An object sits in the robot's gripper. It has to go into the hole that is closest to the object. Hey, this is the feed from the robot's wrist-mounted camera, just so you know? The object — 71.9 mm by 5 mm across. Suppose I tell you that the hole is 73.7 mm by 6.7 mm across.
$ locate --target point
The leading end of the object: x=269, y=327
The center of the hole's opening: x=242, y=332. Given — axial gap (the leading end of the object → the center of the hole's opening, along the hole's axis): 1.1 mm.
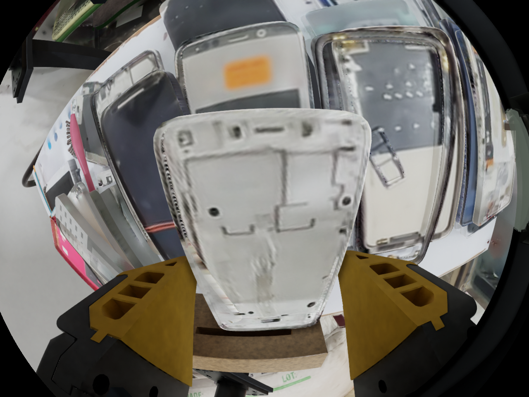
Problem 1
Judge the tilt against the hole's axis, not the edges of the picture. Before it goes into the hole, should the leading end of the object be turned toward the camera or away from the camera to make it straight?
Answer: toward

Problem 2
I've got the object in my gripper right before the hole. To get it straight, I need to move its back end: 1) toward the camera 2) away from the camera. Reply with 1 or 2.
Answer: 2

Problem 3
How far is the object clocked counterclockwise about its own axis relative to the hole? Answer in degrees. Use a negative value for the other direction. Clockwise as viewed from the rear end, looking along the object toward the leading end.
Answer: 1
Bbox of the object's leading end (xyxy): [226, 320, 311, 330]
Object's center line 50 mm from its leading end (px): x=268, y=294
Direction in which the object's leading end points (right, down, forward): [0.03, 0.86, 0.51]
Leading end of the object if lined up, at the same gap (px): x=242, y=332
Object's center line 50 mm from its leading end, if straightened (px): x=266, y=284
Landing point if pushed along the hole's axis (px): x=269, y=328
